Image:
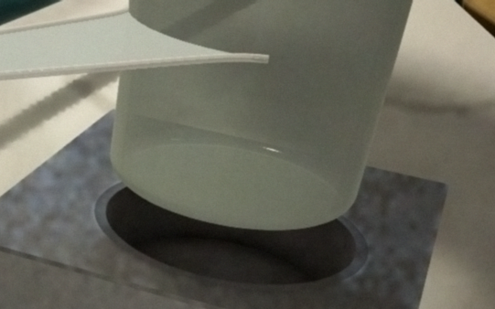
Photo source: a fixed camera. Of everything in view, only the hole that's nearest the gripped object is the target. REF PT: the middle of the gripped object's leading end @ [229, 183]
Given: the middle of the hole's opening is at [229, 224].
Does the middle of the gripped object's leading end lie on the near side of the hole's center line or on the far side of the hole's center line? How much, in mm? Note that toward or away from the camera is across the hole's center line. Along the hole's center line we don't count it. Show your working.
Leading end at [229, 183], hole at [229, 224]
Gap along the axis ≈ 7.6 mm
Pushed straight in, it lands at [222, 220]
Its miss has a component of 3.4 px to the far side
Scale that way ≈ 2.12 px/mm
Offset = 3.4 / 2.12 = 1.6 mm
So: far side, 1.6 mm
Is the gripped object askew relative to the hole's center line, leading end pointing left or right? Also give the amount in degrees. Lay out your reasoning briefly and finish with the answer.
Leading end at [229, 183]
30 mm back along its center line: [261, 22]
If it were straight, that would be at [260, 22]
The difference has a component of 1.5 px right
At about 5.9 px/mm, that's 1.5 / 5.9 = 0.3 mm
Its back end leans asin(0.3 / 30) = 1° that way, so its leading end points left
So: left, 1°
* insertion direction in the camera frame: [-0.09, 0.87, 0.48]
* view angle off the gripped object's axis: 69°
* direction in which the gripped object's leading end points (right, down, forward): [-0.10, 0.87, 0.47]
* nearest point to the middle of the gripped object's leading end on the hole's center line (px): [236, 187]
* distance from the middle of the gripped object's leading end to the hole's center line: 2.2 mm
